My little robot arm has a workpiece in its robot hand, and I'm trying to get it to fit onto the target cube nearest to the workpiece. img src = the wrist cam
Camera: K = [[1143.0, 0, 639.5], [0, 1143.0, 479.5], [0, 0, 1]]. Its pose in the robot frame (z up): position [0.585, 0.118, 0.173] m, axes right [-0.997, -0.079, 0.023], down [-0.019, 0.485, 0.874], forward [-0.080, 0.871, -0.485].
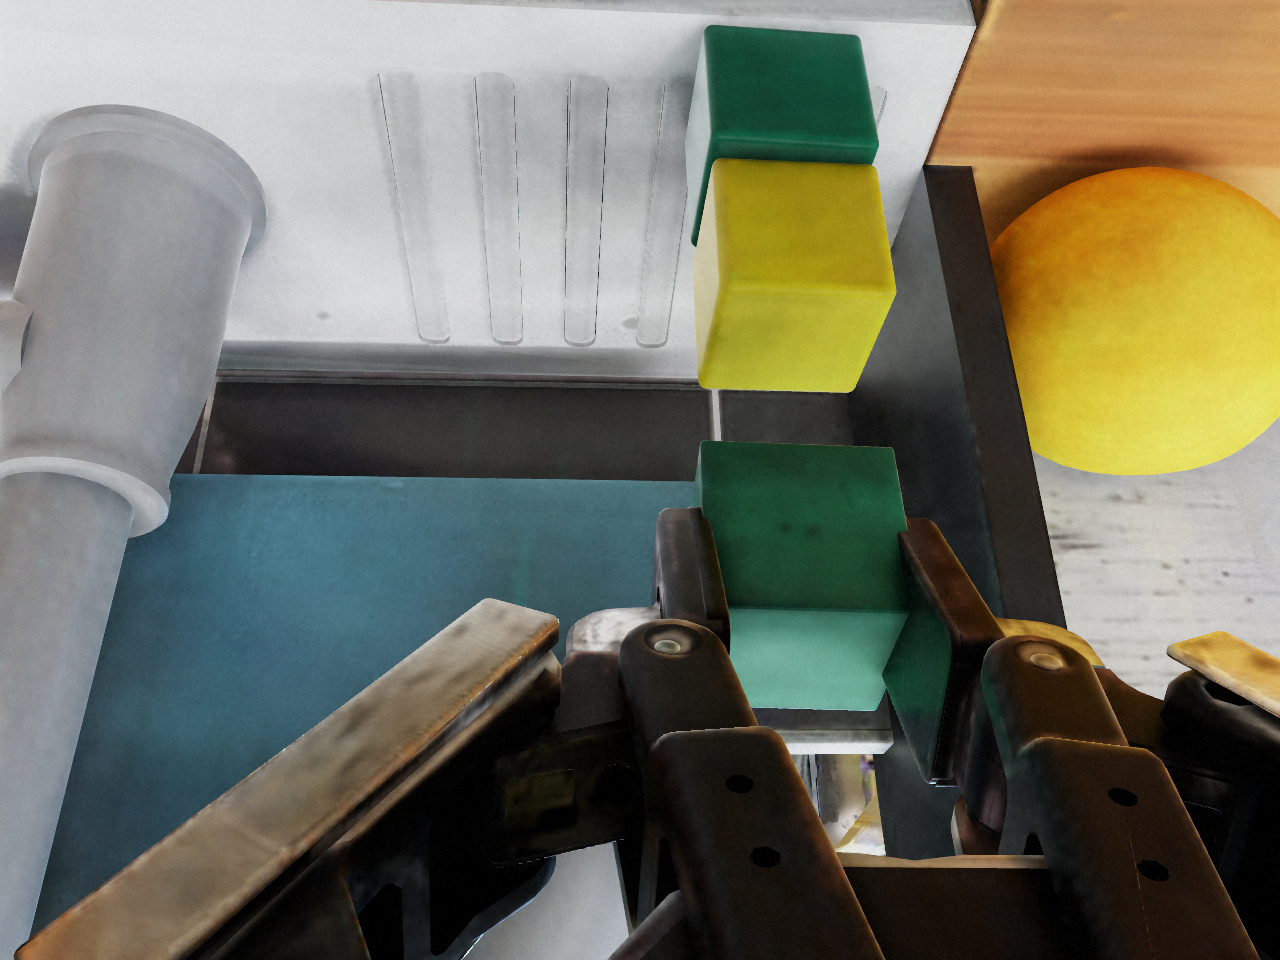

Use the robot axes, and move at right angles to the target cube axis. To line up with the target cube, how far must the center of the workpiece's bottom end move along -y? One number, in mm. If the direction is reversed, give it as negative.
+1.0
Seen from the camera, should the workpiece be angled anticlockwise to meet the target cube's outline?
No
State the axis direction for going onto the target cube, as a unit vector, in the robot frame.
[0.00, 0.00, -1.00]
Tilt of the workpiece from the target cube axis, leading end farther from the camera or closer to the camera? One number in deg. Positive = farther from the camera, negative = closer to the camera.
+10
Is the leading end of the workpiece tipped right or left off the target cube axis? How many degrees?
0°
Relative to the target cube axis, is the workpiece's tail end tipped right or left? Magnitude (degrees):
0°
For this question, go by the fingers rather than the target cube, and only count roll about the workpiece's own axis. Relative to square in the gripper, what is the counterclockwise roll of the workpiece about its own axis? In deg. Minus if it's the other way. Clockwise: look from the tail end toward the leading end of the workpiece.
0
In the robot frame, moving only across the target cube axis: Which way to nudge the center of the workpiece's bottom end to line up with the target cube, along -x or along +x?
-x
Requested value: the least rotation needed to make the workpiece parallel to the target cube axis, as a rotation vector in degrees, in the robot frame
[-9, -2, 0]
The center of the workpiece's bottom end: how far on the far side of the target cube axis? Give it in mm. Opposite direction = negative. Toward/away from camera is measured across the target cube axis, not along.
+0.1
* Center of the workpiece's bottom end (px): [783, 501]
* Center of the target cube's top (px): [792, 347]
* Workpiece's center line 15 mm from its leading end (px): [790, 579]
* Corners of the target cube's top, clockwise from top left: [720, 290], [898, 296], [854, 396], [698, 392]
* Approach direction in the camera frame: [-0.02, -0.87, 0.48]
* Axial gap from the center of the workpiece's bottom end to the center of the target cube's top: 29.5 mm
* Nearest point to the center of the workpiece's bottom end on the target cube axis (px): [808, 498]
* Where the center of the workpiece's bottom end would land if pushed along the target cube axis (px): [768, 350]
